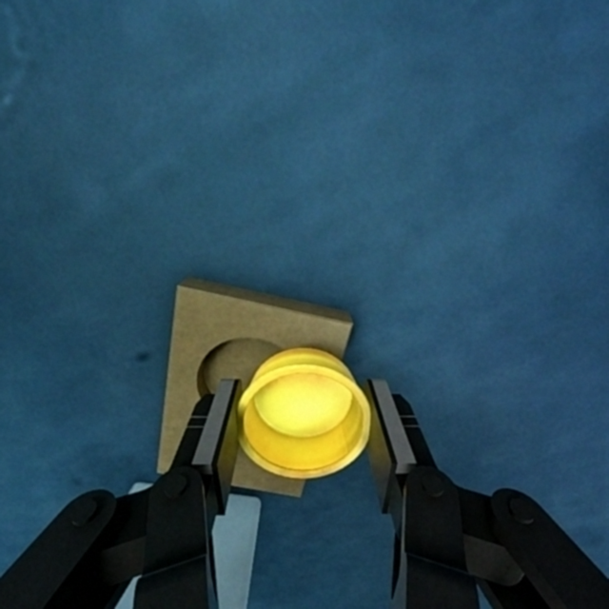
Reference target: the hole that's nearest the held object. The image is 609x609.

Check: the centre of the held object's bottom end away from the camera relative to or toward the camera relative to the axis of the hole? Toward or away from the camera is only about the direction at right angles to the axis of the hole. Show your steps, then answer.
Leading end at [303, 394], hole at [250, 385]
Gap along the axis ≈ 12.8 mm
Pushed straight in, it lands at [303, 376]
Its miss has a component of 15.7 px toward the camera
Scale that way ≈ 1.99 px/mm
Offset = 15.7 / 1.99 = 7.9 mm
=> toward
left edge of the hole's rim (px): [196, 378]
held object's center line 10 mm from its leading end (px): [303, 410]
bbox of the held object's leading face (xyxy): [250, 346, 355, 436]
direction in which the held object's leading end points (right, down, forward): [-0.01, -0.33, 0.94]
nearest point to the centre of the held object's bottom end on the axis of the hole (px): [245, 403]
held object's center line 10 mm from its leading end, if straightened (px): [303, 410]
